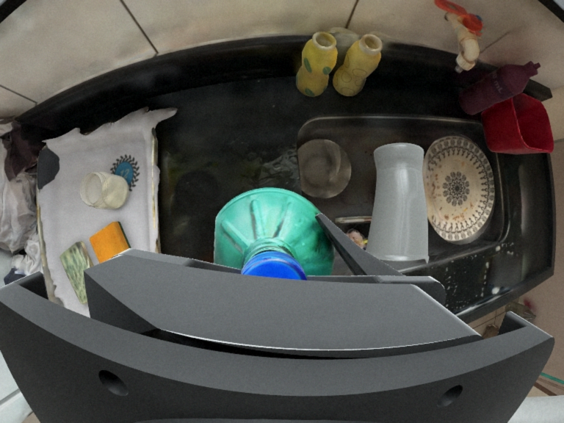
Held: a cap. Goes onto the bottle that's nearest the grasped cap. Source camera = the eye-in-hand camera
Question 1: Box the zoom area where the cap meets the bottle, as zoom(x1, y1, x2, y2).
zoom(210, 210, 340, 340)
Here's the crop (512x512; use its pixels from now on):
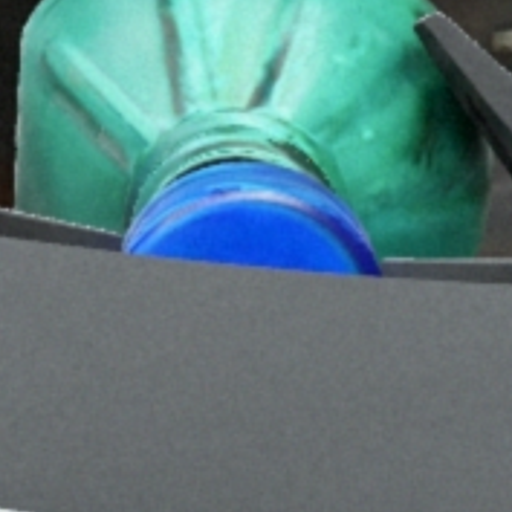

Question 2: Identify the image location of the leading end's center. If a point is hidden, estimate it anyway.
(246, 291)

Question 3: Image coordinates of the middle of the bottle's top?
(237, 252)

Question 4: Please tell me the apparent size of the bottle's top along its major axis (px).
203 px

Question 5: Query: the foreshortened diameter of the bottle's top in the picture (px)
193 px

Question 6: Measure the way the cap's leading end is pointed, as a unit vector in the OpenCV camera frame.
[-0.05, 0.09, 0.99]

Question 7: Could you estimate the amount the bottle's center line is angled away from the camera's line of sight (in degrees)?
14°

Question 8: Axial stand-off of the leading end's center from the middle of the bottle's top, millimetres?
Hard to tell from nearly end-on: roughly 0 to 13 mm. A side view would help.

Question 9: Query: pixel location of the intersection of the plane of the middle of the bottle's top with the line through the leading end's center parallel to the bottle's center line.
(246, 284)

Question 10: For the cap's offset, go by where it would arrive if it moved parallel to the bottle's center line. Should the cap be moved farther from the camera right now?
No

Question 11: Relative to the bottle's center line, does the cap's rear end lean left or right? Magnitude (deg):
0°

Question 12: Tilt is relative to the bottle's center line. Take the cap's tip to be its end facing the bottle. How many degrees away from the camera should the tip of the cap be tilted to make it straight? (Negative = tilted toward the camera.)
-5°

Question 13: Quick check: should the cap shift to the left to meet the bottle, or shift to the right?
It should shift to the left.
